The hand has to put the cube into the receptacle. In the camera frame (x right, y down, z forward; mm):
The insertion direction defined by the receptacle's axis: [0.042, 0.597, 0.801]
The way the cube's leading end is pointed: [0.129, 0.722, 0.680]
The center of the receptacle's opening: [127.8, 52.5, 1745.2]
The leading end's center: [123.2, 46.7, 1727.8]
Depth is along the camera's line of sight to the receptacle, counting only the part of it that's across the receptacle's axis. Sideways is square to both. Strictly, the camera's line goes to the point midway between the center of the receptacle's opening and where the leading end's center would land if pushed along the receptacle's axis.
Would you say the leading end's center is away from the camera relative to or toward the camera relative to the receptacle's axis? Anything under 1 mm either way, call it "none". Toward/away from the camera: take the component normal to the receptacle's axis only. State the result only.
Toward

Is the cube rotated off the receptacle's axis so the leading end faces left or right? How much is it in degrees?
Right, 6 deg

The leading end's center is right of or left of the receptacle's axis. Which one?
Left

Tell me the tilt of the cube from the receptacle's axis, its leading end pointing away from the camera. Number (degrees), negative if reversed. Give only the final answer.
-10
